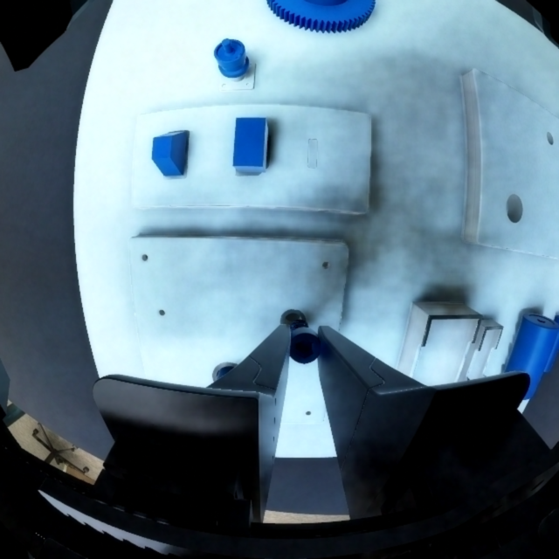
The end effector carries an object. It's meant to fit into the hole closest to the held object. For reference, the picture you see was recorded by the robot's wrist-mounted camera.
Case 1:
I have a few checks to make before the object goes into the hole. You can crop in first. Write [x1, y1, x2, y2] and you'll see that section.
[260, 270, 360, 370]
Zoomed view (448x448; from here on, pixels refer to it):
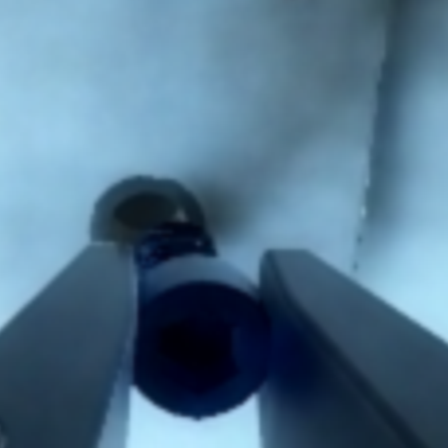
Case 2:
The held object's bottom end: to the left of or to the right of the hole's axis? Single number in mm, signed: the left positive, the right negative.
-2.8
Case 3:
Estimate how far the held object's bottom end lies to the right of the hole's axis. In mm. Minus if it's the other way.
+2.8
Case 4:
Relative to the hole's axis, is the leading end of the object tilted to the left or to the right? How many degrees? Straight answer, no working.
2° left
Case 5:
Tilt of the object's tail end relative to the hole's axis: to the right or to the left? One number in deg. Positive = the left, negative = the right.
-2
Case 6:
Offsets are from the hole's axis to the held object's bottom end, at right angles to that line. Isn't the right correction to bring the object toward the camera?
Yes
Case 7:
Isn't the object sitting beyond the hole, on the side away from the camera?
Yes
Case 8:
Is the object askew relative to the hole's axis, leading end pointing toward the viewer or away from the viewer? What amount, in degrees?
7° away
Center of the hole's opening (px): (147, 229)
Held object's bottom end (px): (176, 255)
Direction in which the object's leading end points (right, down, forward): [0.00, -0.12, 0.99]
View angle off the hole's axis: 24°
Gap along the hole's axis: 4.5 mm
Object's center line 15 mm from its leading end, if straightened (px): (186, 320)
